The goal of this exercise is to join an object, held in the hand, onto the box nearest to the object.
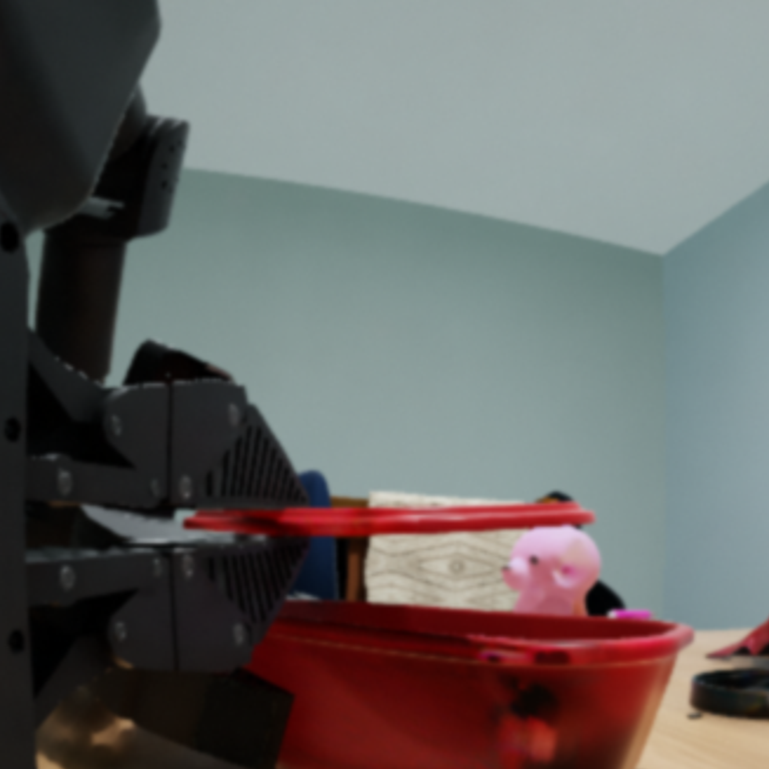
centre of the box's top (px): (449, 617)
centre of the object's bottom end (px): (371, 527)
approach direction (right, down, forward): [-0.04, 0.98, -0.20]
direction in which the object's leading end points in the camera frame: [0.03, 0.99, -0.11]
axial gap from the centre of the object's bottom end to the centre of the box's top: 29.9 mm
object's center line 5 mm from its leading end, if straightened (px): (372, 513)
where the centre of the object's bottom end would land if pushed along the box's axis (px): (366, 611)
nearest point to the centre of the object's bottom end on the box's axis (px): (453, 531)
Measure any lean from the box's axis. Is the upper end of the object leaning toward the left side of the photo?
Yes
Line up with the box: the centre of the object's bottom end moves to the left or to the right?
right
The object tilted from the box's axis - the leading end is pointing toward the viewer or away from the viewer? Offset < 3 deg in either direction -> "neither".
away
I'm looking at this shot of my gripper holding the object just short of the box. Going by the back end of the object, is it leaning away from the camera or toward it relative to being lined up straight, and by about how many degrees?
Toward the camera, 5°
